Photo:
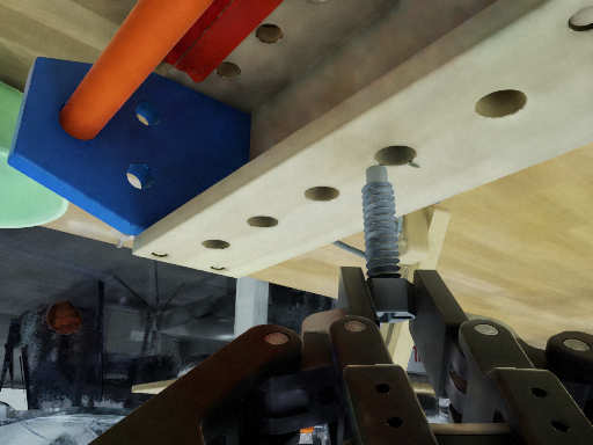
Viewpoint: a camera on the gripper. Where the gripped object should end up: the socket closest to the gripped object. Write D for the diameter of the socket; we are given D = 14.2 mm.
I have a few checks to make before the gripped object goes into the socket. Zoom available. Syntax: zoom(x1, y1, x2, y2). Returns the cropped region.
zoom(280, 130, 470, 320)
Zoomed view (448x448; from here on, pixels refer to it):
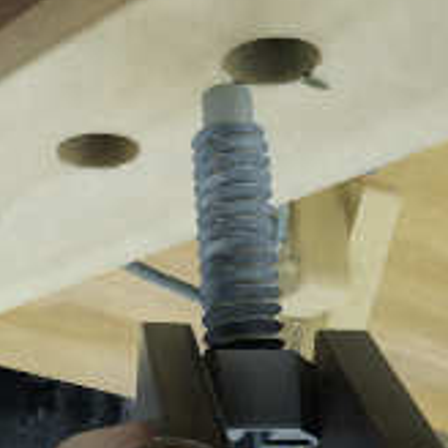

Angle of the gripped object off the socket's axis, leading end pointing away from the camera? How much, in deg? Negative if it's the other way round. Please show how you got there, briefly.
If it were straight, the gripped object would be seen about 62° from end-on
It's seen about 63° from end-on
Its back end leans 63 - 62 = 1° further from the camera, so its leading end points nearer to the camera
Final answer: -1

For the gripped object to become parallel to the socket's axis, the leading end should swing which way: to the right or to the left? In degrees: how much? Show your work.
Leading end at [226, 93]
50 mm back along its center line: [250, 433]
If it were straight, that would be at [244, 432]
The difference has a component of 5.9 px to the right
At about 7.74 px/mm, that's 5.9 / 7.74 = 0.8 mm
Its back end leans asin(0.8 / 50) = 1° that way, so its leading end points to the left
Final answer: Right, 1°
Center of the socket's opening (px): [271, 62]
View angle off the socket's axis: 61°
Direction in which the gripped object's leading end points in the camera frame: [-0.01, -0.93, 0.37]

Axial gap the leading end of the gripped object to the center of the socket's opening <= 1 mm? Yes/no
No
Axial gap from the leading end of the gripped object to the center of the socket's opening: 6.1 mm
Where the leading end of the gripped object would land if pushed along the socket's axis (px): [224, 56]
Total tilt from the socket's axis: 1°
